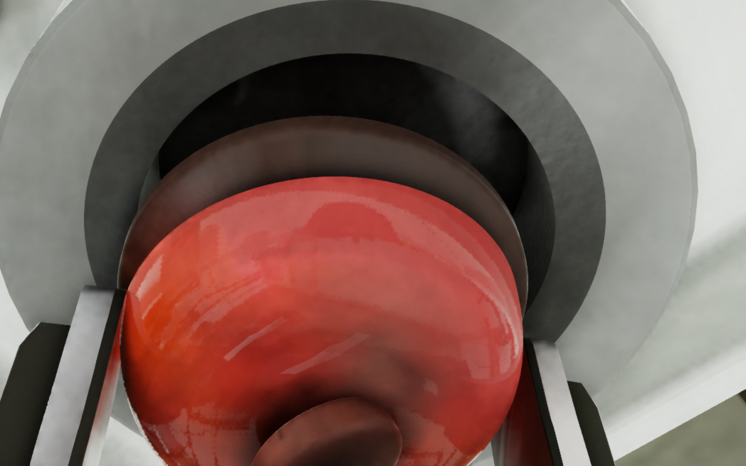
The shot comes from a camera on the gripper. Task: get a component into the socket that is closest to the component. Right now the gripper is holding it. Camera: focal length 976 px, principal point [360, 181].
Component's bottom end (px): [324, 289]
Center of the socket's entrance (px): [347, 245]
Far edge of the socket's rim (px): [348, 400]
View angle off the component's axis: 40 degrees
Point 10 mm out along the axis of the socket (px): [348, 279]
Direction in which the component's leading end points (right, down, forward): [-0.04, -0.55, 0.83]
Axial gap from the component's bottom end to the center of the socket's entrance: 3.6 mm
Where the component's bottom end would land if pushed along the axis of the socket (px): [324, 277]
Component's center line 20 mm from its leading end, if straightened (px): [324, 364]

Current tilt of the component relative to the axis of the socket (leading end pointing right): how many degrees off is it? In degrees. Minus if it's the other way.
0

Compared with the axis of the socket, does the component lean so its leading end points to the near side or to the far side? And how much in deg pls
2 degrees to the near side

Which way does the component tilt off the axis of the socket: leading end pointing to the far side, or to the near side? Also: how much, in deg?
2 degrees to the near side

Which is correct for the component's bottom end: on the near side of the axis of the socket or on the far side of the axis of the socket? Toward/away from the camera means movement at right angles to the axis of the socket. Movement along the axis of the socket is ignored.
Far side

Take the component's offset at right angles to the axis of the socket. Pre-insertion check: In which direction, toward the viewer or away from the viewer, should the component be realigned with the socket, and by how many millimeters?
Toward the viewer, 6.9 mm

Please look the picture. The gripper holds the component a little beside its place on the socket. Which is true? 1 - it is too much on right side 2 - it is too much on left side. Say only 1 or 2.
2
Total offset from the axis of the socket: 8.1 mm
